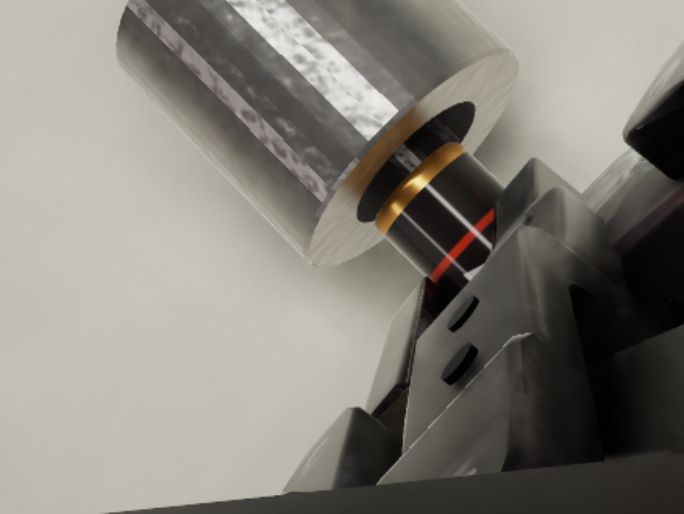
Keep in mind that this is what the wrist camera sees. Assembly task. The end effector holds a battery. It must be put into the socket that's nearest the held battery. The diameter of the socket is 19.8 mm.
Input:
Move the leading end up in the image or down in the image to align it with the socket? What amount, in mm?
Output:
2 mm up
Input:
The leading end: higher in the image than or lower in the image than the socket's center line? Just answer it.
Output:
lower
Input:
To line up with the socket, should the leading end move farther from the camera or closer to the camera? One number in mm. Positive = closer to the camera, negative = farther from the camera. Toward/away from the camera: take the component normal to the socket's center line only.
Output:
-2
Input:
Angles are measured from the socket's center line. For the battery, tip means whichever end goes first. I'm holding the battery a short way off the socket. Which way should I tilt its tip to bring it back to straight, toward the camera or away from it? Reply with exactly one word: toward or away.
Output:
away
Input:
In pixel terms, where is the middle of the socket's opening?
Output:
[416, 163]
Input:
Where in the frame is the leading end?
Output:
[412, 180]
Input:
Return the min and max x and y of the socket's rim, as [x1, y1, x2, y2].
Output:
[356, 101, 475, 222]
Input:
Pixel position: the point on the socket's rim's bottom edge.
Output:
[358, 222]
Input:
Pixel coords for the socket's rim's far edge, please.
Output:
[431, 178]
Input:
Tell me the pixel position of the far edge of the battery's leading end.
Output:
[418, 186]
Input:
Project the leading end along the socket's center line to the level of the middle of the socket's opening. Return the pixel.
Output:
[402, 170]
